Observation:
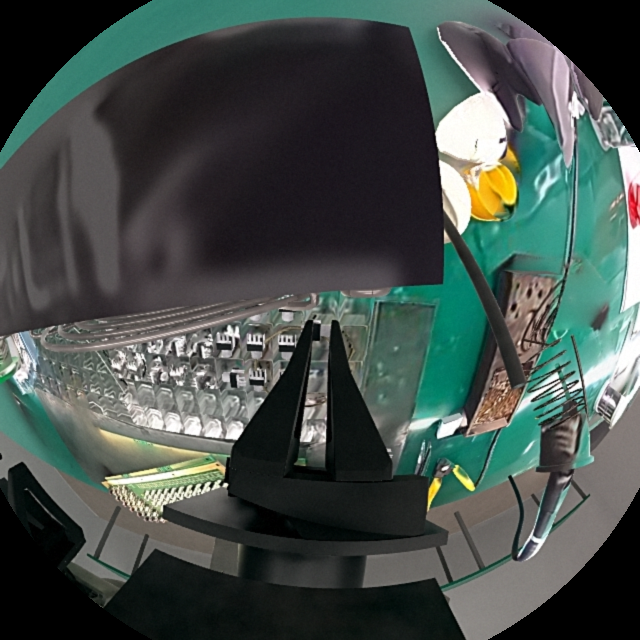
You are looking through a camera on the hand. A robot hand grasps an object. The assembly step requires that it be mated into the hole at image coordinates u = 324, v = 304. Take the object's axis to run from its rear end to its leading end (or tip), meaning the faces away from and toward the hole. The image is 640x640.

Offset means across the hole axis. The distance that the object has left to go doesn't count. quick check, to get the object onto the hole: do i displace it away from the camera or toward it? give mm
toward the camera, 12.2 mm

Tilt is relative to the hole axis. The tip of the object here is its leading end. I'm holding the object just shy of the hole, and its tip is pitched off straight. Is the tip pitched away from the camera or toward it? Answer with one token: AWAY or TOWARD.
AWAY

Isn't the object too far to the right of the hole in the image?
No

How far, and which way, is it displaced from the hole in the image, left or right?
7.2 mm left

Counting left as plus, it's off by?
7.2 mm
